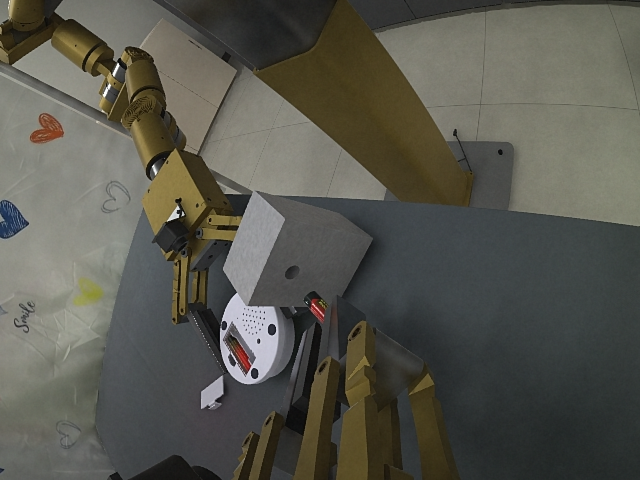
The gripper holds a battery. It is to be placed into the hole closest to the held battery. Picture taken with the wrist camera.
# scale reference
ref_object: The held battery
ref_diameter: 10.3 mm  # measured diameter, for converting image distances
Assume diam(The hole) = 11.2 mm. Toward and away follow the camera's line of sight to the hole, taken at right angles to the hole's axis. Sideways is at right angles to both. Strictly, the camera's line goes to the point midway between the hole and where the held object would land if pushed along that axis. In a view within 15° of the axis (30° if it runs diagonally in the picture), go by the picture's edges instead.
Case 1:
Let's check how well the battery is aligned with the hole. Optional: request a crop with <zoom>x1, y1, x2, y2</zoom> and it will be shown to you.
<zoom>250, 230, 350, 330</zoom>
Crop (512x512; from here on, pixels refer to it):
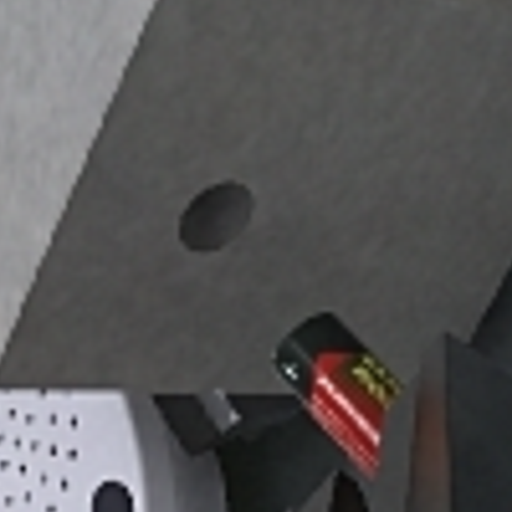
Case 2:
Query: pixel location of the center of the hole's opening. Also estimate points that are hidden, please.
(216, 217)
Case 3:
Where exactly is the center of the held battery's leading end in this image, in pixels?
(298, 335)
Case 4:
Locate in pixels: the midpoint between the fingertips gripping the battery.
(429, 495)
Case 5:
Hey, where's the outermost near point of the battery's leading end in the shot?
(286, 322)
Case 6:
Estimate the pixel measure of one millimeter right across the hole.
7.7
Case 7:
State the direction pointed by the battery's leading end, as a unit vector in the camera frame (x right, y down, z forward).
[-0.63, -0.59, 0.50]
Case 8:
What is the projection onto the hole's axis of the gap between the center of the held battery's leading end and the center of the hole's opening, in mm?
20.1
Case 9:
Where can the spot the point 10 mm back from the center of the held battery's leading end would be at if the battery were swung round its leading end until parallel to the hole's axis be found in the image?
(343, 385)
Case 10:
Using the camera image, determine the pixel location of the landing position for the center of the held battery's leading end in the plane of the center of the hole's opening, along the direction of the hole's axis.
(216, 243)
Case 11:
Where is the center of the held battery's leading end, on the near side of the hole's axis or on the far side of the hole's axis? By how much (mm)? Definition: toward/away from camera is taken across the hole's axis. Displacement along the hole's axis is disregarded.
3.8 mm to the far side
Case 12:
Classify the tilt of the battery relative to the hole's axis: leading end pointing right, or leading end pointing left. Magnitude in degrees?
0 deg
